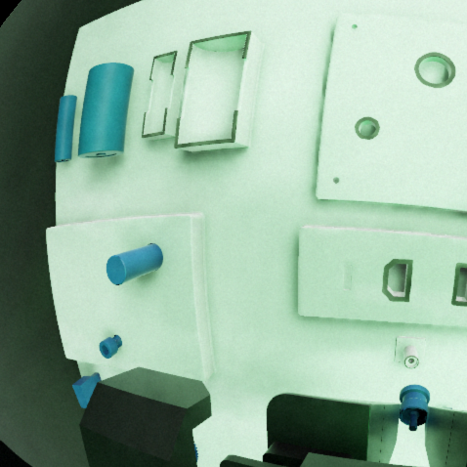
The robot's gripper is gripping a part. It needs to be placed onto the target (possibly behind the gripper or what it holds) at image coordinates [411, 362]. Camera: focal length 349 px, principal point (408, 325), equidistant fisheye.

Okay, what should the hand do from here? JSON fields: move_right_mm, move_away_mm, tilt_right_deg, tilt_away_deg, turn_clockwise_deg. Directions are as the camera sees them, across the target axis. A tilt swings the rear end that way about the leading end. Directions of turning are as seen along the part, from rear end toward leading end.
{"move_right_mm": 0.6, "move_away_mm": -1.8, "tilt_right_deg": 7, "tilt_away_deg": -12, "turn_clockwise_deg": 0}
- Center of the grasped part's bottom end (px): (414, 394)
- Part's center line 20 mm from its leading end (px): (413, 425)
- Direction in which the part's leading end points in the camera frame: [0.05, -0.54, 0.84]
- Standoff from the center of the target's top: 31.5 mm
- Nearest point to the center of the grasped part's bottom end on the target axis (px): (415, 391)
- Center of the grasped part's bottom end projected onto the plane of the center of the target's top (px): (411, 365)
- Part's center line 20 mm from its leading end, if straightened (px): (418, 418)
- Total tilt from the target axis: 14°
